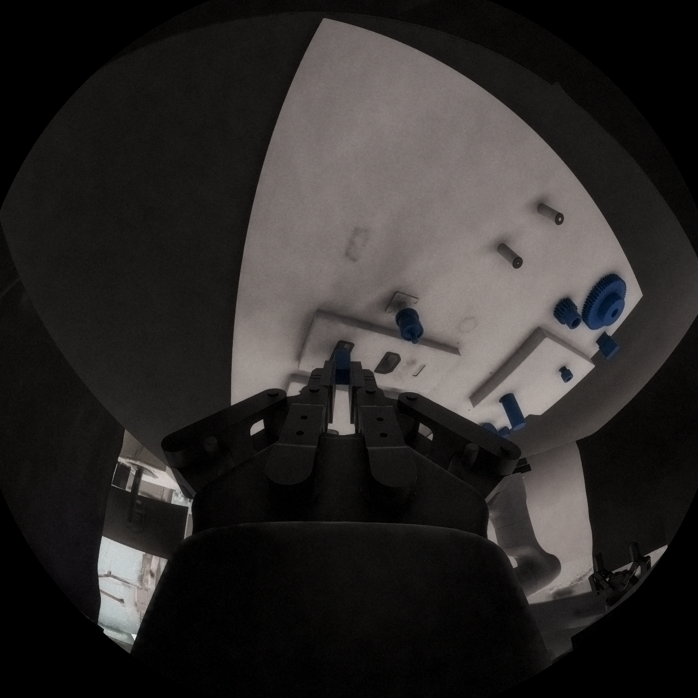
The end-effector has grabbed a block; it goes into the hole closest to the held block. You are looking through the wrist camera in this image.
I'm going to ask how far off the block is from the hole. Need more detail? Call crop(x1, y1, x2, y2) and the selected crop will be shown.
crop(280, 320, 380, 420)
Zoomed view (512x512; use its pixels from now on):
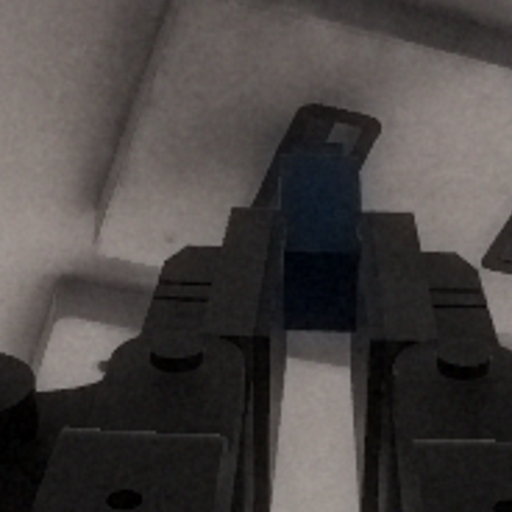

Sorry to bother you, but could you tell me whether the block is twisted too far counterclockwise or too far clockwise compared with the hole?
Counterclockwise

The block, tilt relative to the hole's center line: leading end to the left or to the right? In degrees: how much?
Right, 1°

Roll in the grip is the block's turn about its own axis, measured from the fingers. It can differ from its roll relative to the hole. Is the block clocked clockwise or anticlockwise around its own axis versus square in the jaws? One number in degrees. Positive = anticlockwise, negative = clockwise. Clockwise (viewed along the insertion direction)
+1

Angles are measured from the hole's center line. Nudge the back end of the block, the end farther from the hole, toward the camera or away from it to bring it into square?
Away from it

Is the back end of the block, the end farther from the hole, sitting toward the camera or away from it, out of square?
Toward the camera

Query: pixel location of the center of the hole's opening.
(313, 172)

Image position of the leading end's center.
(317, 207)

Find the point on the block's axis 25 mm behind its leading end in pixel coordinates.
(320, 284)

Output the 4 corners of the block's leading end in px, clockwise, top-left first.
(293, 141), (343, 142), (341, 270), (292, 269)

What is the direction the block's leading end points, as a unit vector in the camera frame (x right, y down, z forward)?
[-0.04, -0.31, 0.95]

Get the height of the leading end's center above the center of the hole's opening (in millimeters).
6.1 mm

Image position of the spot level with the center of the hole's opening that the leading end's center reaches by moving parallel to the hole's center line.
(315, 173)

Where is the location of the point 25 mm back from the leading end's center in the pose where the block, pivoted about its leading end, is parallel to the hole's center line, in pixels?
(327, 361)
